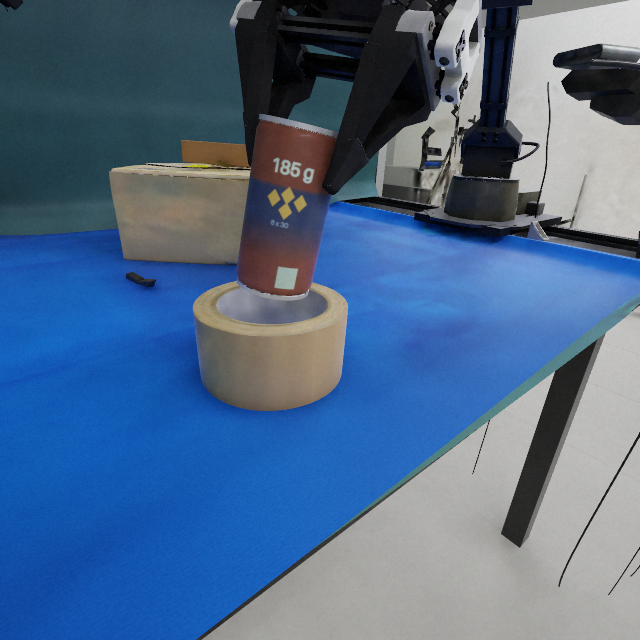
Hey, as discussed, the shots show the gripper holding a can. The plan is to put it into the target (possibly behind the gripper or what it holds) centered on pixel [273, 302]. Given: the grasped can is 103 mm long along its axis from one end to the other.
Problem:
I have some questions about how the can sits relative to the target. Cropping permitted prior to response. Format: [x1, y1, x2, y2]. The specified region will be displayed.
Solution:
[90, 30, 390, 330]
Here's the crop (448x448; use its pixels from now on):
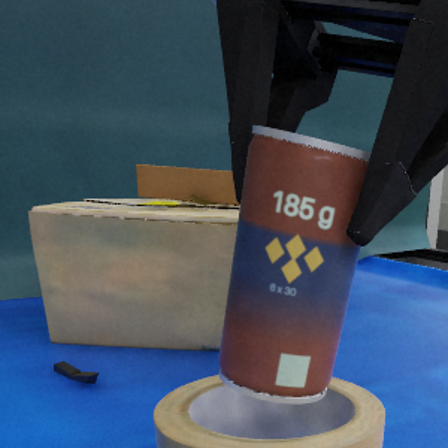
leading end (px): (273, 381)
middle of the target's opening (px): (273, 406)
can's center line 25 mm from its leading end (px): (282, 330)
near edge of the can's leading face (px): (273, 402)
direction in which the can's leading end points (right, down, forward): [-0.22, 0.89, 0.39]
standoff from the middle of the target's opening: 12 mm
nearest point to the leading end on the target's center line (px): (273, 382)
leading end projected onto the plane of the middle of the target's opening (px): (273, 405)
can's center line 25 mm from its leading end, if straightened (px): (272, 329)
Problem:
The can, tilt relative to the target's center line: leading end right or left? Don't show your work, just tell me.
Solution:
left
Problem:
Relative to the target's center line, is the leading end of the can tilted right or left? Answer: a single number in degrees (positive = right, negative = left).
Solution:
-10
